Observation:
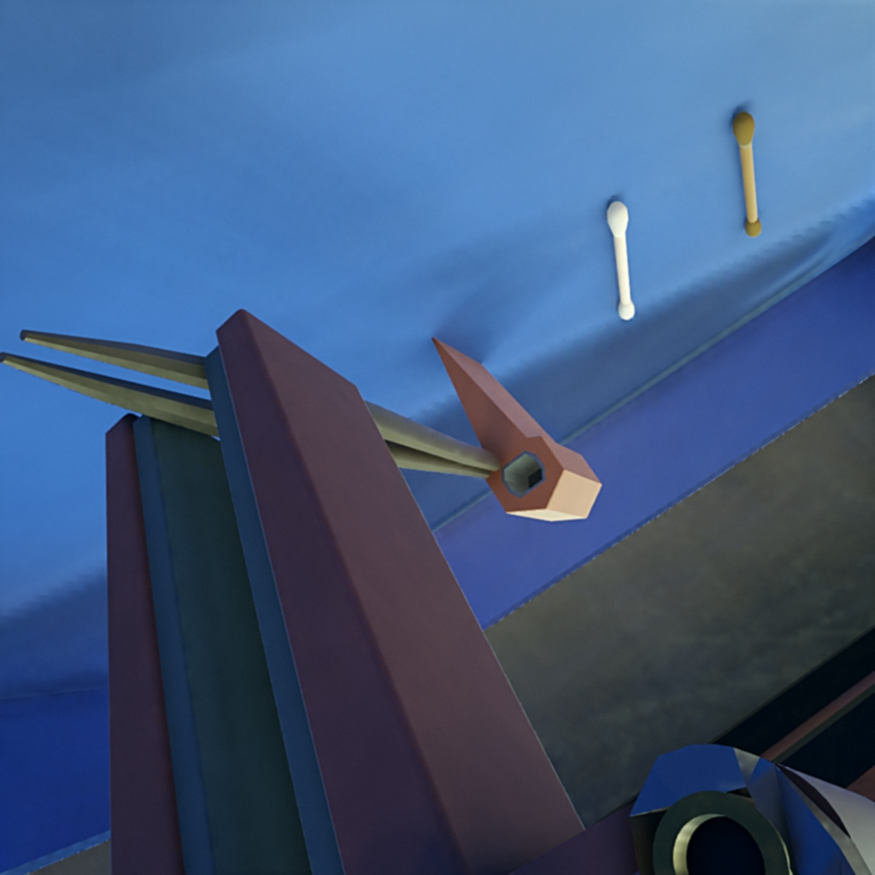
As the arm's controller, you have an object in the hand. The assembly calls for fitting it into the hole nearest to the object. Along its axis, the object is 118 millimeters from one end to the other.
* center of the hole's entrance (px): (523, 474)
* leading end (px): (487, 464)
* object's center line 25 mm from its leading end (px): (441, 453)
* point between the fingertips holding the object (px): (241, 428)
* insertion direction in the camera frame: [0.42, 0.15, 0.90]
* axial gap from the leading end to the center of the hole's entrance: 1.6 mm
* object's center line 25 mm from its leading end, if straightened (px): (440, 450)
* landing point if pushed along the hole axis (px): (489, 465)
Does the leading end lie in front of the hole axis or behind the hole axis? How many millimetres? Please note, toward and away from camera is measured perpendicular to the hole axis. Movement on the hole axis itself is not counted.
8.2 mm behind
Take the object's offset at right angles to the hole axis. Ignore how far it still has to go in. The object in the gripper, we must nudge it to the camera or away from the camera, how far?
To the camera, 8.2 mm.
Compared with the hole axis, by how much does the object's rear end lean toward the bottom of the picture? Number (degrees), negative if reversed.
+1
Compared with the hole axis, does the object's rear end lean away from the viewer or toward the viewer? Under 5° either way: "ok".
ok
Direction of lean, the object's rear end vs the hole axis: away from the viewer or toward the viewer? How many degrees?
1° toward
